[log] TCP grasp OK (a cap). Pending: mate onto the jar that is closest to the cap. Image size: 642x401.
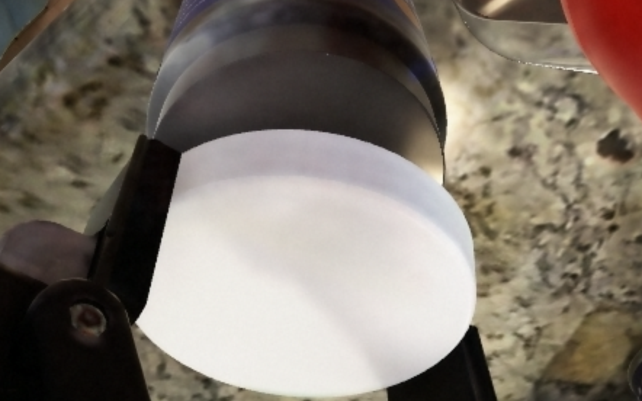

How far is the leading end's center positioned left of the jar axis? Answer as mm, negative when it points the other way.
-0.1
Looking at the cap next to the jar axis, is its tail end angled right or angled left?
Left
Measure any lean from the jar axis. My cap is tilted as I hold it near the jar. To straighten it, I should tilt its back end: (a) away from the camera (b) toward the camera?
b
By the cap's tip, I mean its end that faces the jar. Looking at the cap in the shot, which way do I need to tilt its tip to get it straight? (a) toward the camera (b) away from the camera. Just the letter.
b
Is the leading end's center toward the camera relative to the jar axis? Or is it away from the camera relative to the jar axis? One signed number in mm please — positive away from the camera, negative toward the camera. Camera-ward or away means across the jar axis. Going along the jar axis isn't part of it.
10.9
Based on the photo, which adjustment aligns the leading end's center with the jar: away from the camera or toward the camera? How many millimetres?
Toward, 10.9 mm
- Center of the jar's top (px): (296, 186)
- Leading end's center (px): (298, 258)
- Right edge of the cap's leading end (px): (472, 270)
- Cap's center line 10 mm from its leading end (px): (293, 300)
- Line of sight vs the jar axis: 37 degrees
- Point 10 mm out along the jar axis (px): (297, 219)
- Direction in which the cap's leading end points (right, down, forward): [0.10, -0.66, 0.74]
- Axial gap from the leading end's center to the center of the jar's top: 8.7 mm
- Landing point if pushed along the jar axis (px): (298, 228)
